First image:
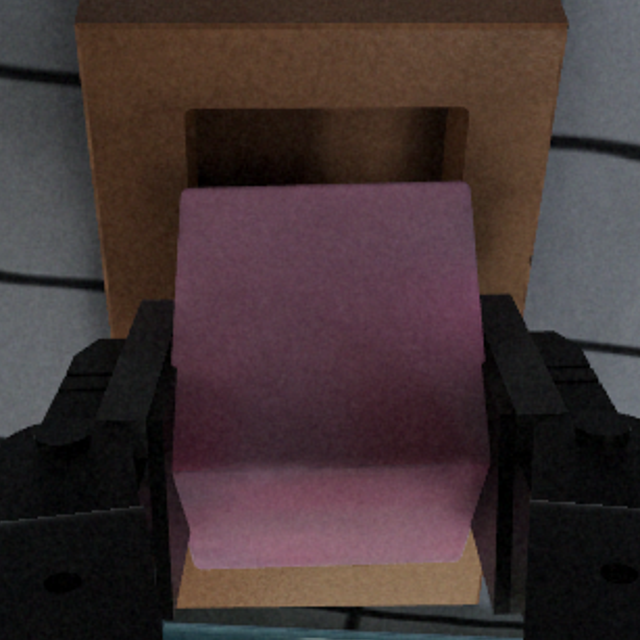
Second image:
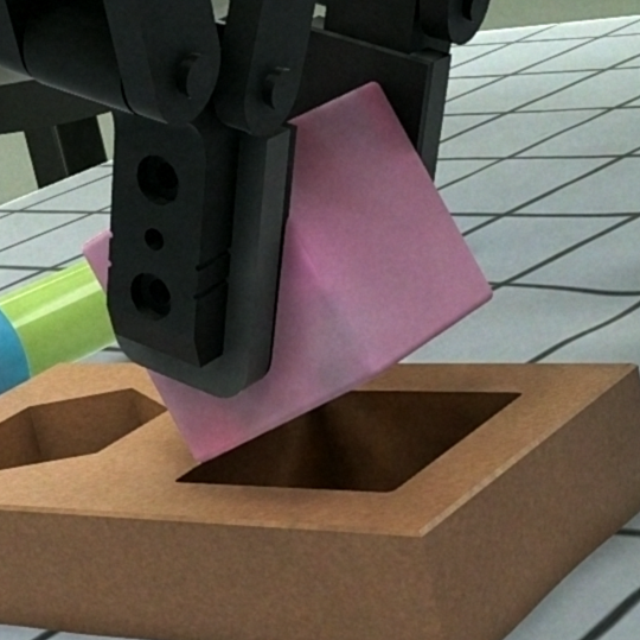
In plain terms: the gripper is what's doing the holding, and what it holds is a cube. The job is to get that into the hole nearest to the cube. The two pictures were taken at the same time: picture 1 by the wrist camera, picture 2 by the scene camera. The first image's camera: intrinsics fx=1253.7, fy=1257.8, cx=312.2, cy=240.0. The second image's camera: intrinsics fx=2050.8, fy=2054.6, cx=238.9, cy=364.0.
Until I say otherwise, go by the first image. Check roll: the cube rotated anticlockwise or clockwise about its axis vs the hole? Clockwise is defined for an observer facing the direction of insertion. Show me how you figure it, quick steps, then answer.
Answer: Across its leading end, its midline runs from (193, 260) to (457, 254)
Matched to the hole, that would run from (193, 257) to (456, 256)
So it's rolled about 2° anticlockwise
Final answer: anticlockwise
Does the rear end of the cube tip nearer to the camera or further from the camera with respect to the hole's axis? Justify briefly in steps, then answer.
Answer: Leading end at (325, 257)
30 mm back along its center line: (331, 485)
If it were straight, that would be at (333, 433)
The difference has a component of 66.6 px further from the camera
At about 6.12 px/mm, that's 66.6 / 6.12 = 10.9 mm
Its rear end leans asin(10.9 / 30) = 21° that way, so its leading end points nearer to the camera
Final answer: further
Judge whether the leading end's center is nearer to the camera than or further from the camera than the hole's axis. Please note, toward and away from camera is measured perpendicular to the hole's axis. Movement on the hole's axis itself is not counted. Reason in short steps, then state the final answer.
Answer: The first image: leading end at (325, 257), hole at (323, 227)
The second image: leading end at (347, 380), hole at (349, 436)
Let g be the gap along the axis, d the offset away from the first image's camera, and s the offset to the right in the first image
s ≈ 0.0 mm
In the first image it looks 3.7 mm out along the axis: 0.61 g + 0.79 d = 3.7
In the second image it looks 7.6 mm out along the axis: 0.95 g + 0.18 d - 0.26 s = 7.6
Solving: g = 8.3 mm, d = -1.7 mm
Final answer: nearer
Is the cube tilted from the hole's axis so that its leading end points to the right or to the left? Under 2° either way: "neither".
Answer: neither
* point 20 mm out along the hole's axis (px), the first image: (328, 329)
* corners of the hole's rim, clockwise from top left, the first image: (182, 107), (470, 107), (446, 331), (195, 332)
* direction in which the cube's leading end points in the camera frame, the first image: [-0.02, -0.86, 0.51]
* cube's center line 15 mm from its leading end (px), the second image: (294, 286)
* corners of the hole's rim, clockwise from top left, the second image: (171, 482), (314, 389), (526, 391), (391, 492)
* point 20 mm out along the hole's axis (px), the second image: (319, 301)
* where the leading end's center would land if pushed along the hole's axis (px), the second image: (360, 436)
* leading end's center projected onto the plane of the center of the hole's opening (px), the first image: (323, 216)
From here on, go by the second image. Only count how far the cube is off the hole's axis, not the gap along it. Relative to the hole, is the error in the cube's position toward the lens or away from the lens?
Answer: Toward the lens
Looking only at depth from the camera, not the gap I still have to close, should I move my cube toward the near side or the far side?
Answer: Toward the far side.
